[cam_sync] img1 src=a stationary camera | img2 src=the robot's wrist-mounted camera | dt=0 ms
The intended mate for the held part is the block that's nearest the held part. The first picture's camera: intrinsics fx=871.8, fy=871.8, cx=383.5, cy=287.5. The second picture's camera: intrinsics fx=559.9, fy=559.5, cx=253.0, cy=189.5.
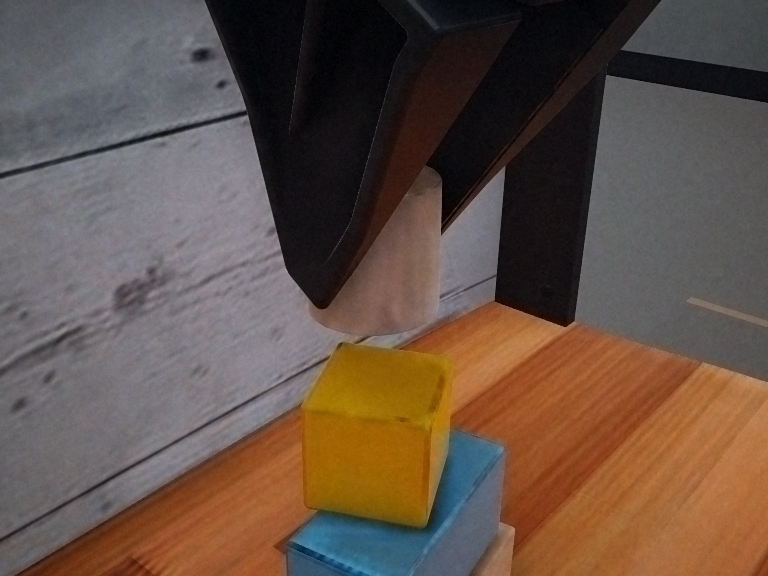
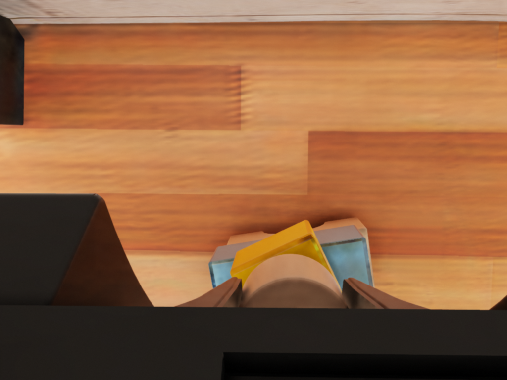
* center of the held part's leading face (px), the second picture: [290, 302]
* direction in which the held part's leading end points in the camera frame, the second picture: [0.04, -0.07, 1.00]
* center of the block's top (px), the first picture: [380, 378]
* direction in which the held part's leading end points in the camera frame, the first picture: [0.01, 0.91, 0.42]

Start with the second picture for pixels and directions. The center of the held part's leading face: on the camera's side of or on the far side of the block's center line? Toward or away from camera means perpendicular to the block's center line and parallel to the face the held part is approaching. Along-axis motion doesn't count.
camera's side

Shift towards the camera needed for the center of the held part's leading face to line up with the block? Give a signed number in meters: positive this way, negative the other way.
-0.0023
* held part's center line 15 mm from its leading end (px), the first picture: [372, 244]
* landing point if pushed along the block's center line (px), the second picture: [289, 285]

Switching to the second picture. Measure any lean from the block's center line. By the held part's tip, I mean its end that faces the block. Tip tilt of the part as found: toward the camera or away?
As found, the tip is tilted 2.1° away from the camera.

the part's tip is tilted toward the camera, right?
no
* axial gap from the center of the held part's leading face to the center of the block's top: 0.0177 m
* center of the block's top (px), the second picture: [289, 292]
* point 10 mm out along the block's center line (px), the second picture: [290, 302]
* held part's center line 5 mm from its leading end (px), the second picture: [290, 307]
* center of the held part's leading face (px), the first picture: [373, 307]
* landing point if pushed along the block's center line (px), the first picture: [372, 375]

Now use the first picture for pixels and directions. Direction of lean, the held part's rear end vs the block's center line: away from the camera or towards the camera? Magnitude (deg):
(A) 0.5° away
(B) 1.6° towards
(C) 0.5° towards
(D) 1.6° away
D

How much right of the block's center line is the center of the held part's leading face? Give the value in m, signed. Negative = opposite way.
-0.0019
